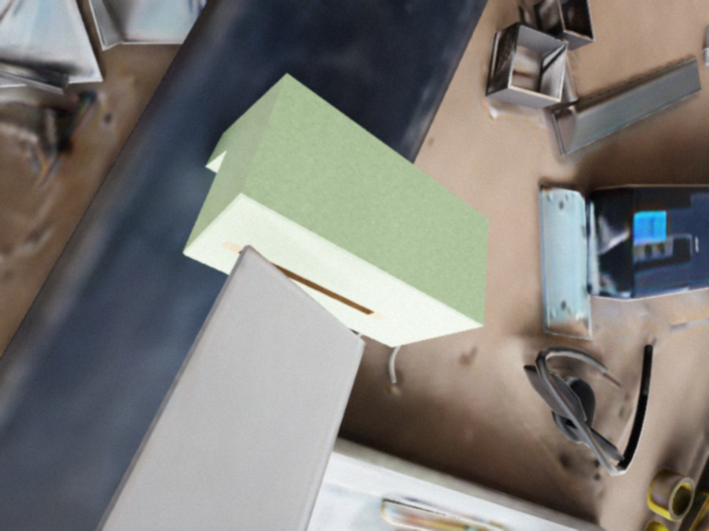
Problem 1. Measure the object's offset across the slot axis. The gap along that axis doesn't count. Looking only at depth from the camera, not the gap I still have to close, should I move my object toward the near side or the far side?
Toward the far side.
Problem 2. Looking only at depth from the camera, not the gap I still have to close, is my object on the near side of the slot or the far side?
It's on the near side.
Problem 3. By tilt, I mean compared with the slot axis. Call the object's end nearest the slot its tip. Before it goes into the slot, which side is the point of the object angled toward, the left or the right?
It's angled toward the right.
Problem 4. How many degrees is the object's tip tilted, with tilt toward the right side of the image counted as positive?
7°
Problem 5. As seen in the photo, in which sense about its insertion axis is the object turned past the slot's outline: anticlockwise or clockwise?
clockwise
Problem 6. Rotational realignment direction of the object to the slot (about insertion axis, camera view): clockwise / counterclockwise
counterclockwise
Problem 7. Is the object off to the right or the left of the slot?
It's off to the right.
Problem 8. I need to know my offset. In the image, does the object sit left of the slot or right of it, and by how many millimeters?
Right of it, 1.0 mm
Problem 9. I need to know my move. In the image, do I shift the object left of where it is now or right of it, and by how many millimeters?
Left of it, 1.0 mm
